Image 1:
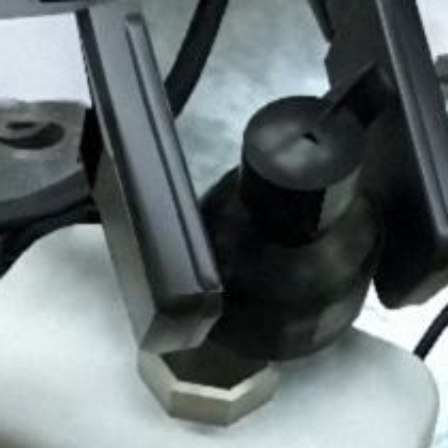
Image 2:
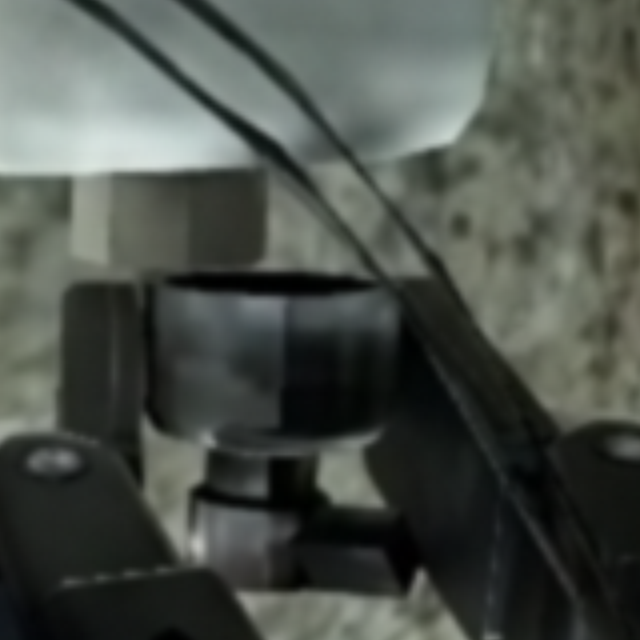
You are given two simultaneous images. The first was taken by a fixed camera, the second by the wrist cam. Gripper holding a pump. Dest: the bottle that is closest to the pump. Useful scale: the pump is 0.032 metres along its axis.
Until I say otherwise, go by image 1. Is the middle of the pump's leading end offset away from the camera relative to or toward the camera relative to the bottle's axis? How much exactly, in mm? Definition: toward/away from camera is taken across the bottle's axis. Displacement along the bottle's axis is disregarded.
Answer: away, 8.1 mm
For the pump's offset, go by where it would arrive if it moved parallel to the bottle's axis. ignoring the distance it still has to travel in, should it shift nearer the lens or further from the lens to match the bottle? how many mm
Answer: nearer the lens, 8.1 mm
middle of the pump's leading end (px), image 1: (278, 284)
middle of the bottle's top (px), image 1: (215, 332)
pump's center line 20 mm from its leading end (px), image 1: (295, 197)
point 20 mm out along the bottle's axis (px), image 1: (227, 248)
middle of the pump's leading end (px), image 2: (271, 277)
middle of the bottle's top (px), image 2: (169, 256)
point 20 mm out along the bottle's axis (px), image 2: (163, 449)
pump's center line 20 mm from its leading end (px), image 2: (260, 473)
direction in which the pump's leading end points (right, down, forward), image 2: [0.04, -0.99, -0.13]
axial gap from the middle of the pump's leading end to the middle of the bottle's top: 1.3 mm
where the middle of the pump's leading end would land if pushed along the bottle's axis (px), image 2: (271, 263)
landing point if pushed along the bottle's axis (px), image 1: (276, 290)
